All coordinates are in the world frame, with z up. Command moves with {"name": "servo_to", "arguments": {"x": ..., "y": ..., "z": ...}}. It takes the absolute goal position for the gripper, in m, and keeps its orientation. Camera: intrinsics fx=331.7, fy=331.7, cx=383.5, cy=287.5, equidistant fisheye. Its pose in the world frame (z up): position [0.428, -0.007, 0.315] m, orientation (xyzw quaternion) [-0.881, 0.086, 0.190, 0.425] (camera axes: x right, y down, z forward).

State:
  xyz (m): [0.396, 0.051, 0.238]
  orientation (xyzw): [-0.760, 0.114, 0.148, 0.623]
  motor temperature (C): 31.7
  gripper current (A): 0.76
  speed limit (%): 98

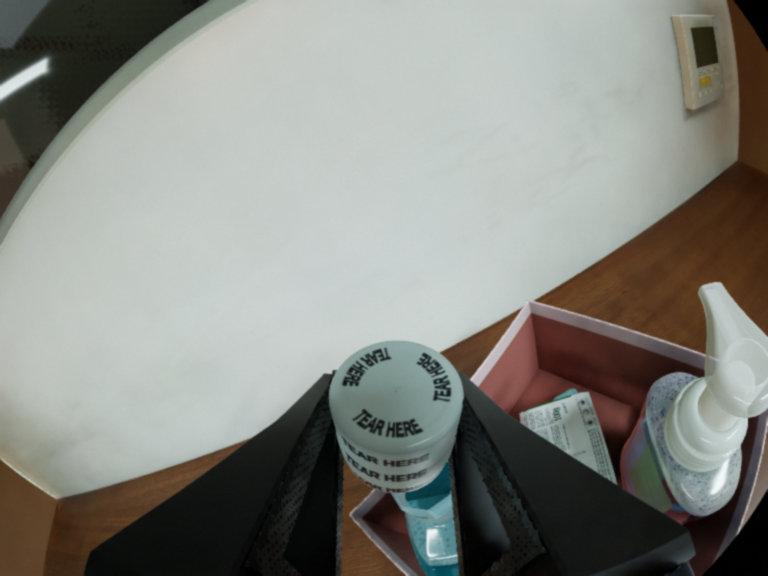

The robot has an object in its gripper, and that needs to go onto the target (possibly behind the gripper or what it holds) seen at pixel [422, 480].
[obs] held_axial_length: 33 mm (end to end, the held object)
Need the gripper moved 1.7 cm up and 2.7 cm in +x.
{"name": "servo_to", "arguments": {"x": 0.423, "y": 0.051, "z": 0.255}}

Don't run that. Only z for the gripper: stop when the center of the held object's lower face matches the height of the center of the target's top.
{"name": "servo_to", "arguments": {"x": 0.396, "y": 0.051, "z": 0.213}}

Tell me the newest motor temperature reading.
31.7 C
